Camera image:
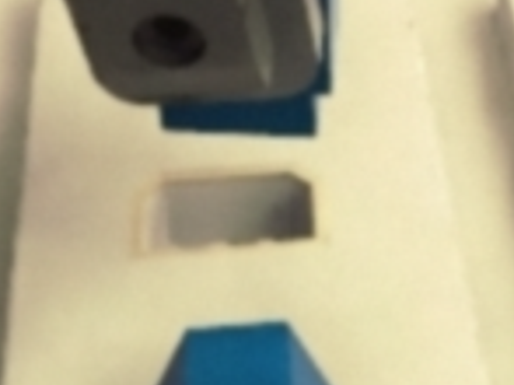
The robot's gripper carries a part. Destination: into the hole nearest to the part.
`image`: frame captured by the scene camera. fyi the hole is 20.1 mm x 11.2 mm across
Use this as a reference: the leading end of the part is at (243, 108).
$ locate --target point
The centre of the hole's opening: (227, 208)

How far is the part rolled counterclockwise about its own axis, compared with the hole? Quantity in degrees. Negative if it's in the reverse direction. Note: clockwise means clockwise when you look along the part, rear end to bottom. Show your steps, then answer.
Across its bottom, its midline runs from (167, 105) to (319, 111)
Matched to the hole, that would run from (166, 115) to (319, 101)
So it's rolled about 10° clockwise
Final answer: -10
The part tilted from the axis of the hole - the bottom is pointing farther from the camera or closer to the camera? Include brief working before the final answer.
If it were straight, the part would be seen about 48° from end-on
It's seen about 44° from end-on
Its rear end leans 48 - 44 = 4° closer to the camera, so its bottom points farther from the camera
Final answer: farther
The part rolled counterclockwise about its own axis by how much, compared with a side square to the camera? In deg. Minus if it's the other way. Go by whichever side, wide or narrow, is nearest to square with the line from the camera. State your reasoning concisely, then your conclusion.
Across its bottom, its midline runs from (167, 105) to (319, 111)
Square to the camera, that would run from (166, 115) to (319, 101)
So it's rolled about 10° clockwise
Final answer: -10
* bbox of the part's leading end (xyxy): [161, 81, 319, 137]
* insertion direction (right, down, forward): [-0.02, 0.78, 0.63]
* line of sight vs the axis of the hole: 44 degrees
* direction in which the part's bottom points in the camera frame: [0.01, 0.73, 0.68]
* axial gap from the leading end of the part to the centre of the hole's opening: 17.3 mm
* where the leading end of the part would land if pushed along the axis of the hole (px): (247, 219)
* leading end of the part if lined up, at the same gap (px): (221, 97)
